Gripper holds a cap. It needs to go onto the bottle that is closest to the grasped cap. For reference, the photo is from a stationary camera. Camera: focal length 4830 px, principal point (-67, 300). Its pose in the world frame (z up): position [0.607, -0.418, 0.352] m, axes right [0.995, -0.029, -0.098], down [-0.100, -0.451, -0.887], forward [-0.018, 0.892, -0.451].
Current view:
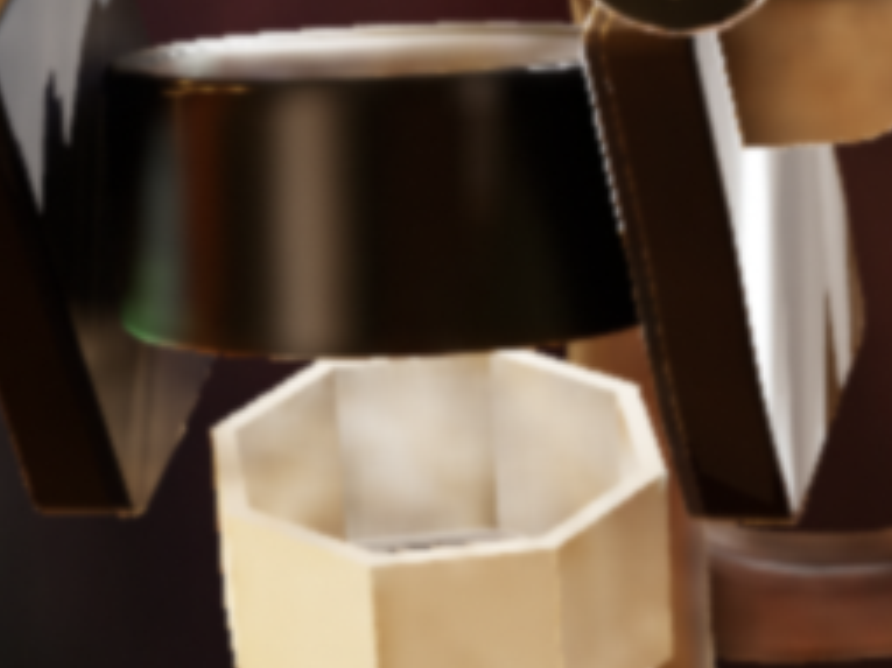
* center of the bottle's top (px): (434, 448)
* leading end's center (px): (393, 320)
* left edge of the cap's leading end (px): (114, 332)
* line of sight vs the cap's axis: 81°
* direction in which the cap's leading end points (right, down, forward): [0.06, 0.99, 0.15]
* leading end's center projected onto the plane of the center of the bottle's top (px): (402, 466)
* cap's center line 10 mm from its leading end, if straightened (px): (384, 177)
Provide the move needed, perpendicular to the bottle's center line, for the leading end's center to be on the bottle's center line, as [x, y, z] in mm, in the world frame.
[2.3, 2.0, 0.0]
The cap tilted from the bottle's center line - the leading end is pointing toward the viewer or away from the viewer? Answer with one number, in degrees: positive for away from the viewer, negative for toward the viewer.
-19
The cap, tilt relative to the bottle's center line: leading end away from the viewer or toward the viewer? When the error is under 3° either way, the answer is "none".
toward
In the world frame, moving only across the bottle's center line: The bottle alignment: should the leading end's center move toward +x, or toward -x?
+x
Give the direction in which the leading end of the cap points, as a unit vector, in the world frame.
[-0.04, -0.31, -0.95]
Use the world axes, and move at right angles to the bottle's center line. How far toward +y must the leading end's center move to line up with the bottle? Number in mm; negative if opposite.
2
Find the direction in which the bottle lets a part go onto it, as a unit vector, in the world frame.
[0.00, 0.00, -1.00]
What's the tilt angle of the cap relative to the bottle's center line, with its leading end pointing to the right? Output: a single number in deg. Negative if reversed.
-1
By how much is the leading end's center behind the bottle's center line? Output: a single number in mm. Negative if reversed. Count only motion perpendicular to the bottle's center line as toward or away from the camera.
-2
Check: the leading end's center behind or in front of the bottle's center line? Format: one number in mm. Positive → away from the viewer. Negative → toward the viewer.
-2
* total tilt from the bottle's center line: 19°
